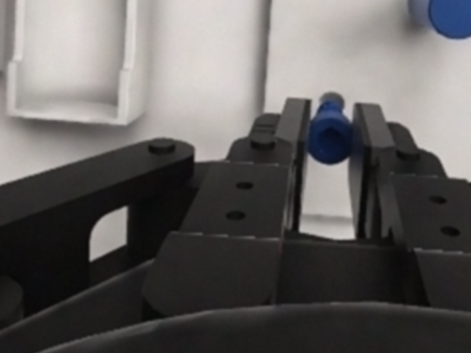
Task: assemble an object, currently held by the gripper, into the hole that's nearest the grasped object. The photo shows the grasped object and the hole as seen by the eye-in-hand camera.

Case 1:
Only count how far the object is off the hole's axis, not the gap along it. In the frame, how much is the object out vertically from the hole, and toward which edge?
1.5 mm, toward the top edge
